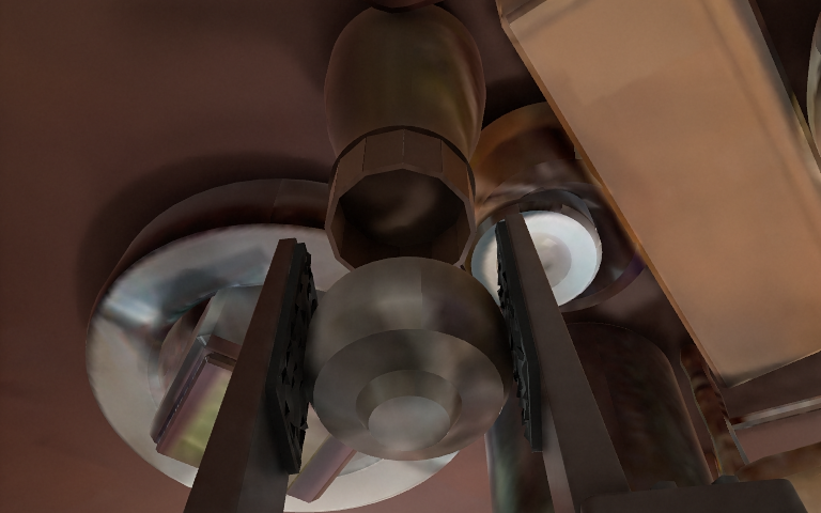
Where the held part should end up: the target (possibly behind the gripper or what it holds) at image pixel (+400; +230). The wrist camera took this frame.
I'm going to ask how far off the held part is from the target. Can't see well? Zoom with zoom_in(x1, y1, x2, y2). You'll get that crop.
zoom_in(240, 140, 610, 510)
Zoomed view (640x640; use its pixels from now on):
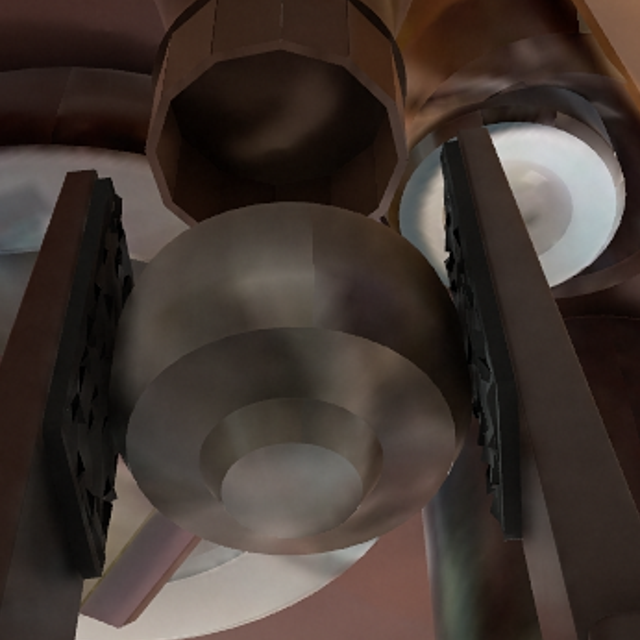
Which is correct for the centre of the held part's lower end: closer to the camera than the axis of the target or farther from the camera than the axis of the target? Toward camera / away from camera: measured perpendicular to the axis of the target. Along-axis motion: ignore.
farther
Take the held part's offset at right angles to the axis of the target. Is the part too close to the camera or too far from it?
Too far
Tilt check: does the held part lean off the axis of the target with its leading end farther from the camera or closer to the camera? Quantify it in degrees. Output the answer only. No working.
1° closer
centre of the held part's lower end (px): [288, 331]
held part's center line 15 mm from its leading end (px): [290, 418]
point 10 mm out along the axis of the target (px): [275, 197]
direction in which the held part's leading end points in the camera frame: [-0.02, -0.60, 0.80]
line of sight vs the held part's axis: 42°
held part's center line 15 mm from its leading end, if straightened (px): [287, 416]
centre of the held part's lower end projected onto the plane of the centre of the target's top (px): [291, 192]
